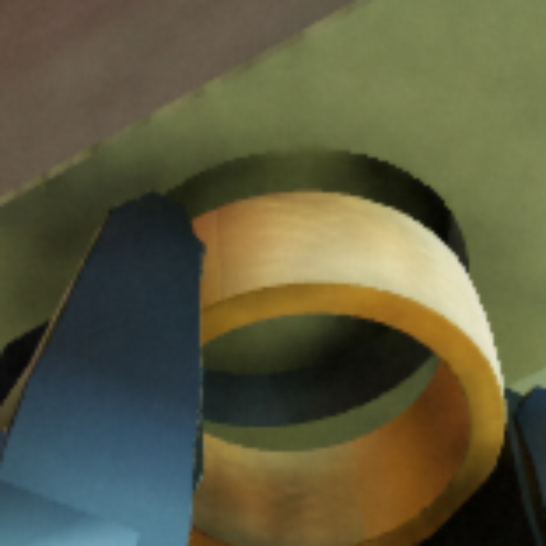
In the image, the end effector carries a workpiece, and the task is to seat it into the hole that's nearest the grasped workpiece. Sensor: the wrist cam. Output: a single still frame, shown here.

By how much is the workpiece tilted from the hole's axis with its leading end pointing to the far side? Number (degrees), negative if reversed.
+4
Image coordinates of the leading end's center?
(296, 342)
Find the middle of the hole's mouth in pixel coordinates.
(287, 298)
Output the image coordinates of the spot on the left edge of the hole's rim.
(104, 338)
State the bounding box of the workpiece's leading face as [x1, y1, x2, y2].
[108, 189, 480, 475]
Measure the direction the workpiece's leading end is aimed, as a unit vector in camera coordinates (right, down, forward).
[-0.08, -0.55, 0.83]
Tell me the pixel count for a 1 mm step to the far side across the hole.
6.5
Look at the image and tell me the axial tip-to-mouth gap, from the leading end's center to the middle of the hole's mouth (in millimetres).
7.5 mm
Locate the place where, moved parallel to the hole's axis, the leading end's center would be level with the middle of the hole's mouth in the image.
(286, 295)
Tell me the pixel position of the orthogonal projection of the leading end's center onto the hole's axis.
(297, 345)
